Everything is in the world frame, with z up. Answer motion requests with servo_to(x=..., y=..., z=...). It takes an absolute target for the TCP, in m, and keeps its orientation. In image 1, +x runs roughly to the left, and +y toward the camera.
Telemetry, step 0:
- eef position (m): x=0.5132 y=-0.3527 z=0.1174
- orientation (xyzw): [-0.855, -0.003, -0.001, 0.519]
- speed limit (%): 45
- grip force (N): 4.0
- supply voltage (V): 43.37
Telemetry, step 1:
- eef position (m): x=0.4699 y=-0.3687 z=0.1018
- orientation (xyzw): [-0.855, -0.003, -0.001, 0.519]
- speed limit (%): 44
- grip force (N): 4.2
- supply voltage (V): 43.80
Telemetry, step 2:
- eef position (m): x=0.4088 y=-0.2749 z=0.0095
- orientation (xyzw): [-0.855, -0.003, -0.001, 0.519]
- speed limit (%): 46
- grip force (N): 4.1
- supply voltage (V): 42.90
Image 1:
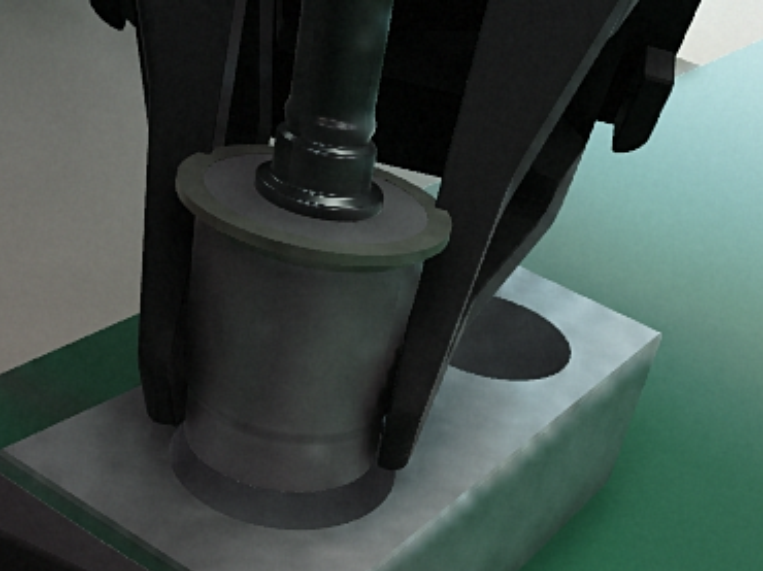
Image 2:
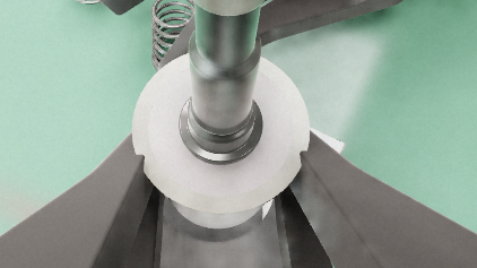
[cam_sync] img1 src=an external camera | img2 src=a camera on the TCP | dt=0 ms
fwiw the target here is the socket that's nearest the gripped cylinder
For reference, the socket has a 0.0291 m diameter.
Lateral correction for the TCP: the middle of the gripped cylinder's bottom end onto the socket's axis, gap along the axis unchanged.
servo_to(x=0.4081, y=-0.2750, z=0.0095)
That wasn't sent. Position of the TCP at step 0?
x=0.5132 y=-0.3527 z=0.1174
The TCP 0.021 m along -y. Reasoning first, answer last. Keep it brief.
Now at x=0.4088 y=-0.2749 z=0.0095
Move by x=0.0000 y=-0.0210 z=0.0000
x: 0.4088 + 0.0000 = 0.4088
y: -0.2749 - 0.0210 = -0.2959
z: 0.0095 + 0.0000 = 0.0095
Final answer: servo_to(x=0.4088, y=-0.2959, z=0.0095)
